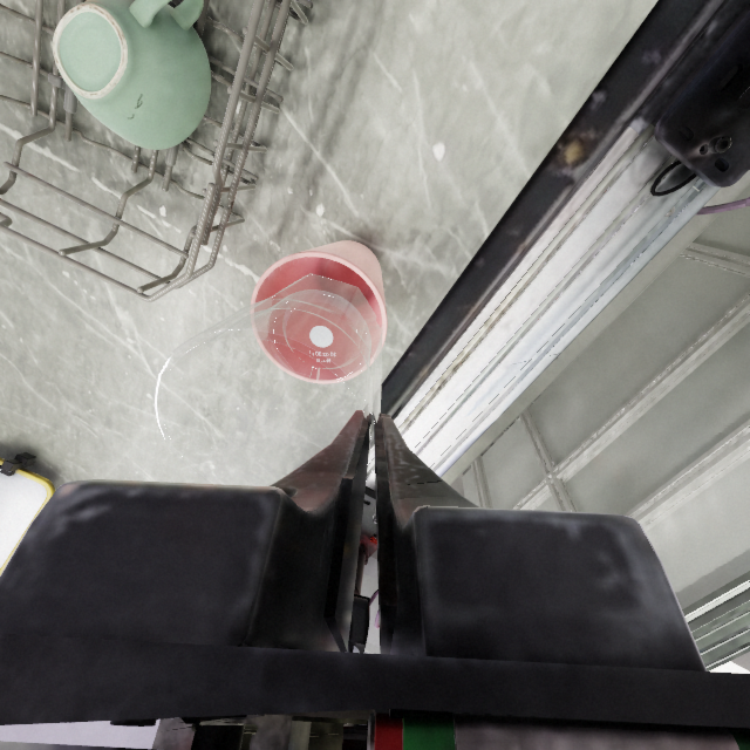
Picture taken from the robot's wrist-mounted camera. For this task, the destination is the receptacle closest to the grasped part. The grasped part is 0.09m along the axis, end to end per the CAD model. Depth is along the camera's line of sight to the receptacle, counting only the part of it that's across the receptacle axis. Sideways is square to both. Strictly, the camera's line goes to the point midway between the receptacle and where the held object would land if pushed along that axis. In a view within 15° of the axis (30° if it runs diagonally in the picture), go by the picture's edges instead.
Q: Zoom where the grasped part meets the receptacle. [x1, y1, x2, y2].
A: [220, 160, 560, 500]
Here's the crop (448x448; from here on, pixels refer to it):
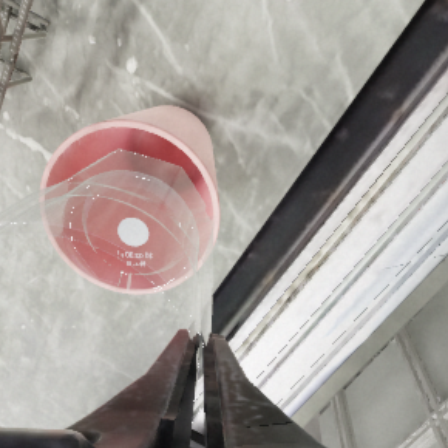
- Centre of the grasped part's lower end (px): (136, 225)
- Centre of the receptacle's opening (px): (128, 214)
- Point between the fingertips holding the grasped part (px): (201, 328)
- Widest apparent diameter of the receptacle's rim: 175 px
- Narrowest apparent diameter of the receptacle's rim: 156 px
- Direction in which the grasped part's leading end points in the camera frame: [0.13, -0.51, 0.85]
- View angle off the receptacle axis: 24 degrees
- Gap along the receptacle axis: 31.5 mm
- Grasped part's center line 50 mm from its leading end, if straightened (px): (106, 280)
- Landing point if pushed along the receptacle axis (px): (150, 201)

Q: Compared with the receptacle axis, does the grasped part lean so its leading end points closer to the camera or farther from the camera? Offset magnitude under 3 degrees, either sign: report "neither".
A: Closer

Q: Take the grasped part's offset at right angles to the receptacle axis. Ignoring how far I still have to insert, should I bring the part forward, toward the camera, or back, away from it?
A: I should bring it back.

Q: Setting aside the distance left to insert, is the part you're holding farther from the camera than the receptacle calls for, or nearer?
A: Nearer
